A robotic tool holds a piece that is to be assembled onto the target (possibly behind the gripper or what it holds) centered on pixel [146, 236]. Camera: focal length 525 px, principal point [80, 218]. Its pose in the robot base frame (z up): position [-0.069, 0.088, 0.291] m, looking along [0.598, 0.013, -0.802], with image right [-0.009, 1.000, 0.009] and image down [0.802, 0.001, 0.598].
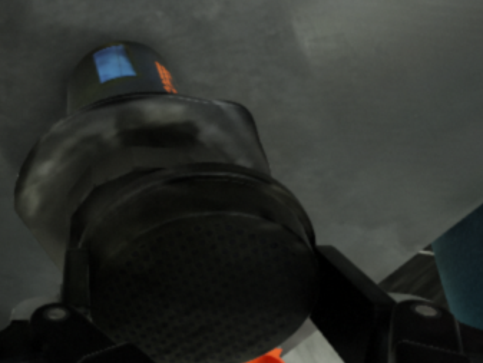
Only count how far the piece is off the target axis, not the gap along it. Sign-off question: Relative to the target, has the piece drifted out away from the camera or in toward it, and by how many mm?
In toward the camera, 11.3 mm

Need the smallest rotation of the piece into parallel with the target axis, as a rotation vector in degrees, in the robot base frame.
[0, -2, 0]

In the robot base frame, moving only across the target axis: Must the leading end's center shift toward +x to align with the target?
yes

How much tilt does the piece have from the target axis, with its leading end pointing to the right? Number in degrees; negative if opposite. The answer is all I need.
0.8

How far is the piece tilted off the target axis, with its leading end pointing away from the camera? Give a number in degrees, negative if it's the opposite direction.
-1.4

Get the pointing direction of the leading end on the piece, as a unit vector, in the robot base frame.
[-0.03, 0.01, -1.00]

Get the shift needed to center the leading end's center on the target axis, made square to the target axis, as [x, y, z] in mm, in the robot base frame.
[14.5, -10.1, 0.0]
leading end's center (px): [192, 260]
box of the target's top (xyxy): [65, 166, 229, 294]
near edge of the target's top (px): [129, 167]
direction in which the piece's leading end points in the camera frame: [0.00, -0.62, 0.79]
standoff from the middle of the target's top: 30.6 mm
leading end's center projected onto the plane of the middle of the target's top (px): [177, 205]
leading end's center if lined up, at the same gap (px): [156, 293]
